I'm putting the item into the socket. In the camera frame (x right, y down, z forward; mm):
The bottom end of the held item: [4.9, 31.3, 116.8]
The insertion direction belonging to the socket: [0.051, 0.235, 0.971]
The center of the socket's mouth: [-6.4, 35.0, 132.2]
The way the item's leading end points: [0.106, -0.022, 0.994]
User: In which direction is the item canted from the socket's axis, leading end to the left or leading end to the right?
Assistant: right

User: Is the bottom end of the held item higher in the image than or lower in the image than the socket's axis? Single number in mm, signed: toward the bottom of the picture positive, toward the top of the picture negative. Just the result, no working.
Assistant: 0.0

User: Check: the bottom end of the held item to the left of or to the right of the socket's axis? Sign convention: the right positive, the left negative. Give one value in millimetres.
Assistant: 12.0

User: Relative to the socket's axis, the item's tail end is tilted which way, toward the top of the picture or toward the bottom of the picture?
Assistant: down
